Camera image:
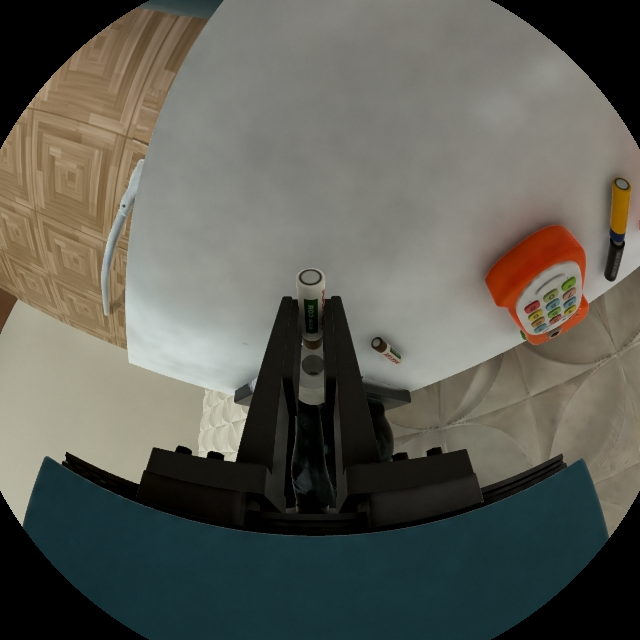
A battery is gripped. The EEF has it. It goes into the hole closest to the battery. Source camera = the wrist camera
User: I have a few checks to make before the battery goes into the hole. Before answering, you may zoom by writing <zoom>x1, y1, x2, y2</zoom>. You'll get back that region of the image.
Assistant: <zoom>250, 270, 380, 400</zoom>
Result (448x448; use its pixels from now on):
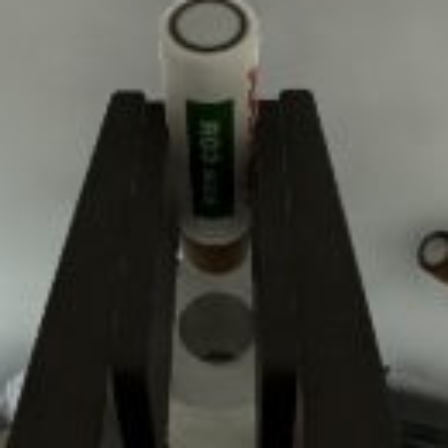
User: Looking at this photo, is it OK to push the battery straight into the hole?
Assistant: Yes. It's lined up and straight, so push it straight in.
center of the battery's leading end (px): (216, 250)
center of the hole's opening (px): (217, 327)
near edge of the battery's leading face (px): (217, 279)
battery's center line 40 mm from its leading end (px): (209, 54)
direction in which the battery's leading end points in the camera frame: [-0.01, 0.58, 0.81]
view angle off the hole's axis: 24°
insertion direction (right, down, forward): [-0.01, 0.56, 0.83]
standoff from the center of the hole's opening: 26.4 mm
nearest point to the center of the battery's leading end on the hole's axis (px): (215, 250)
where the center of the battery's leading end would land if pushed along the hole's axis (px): (218, 326)
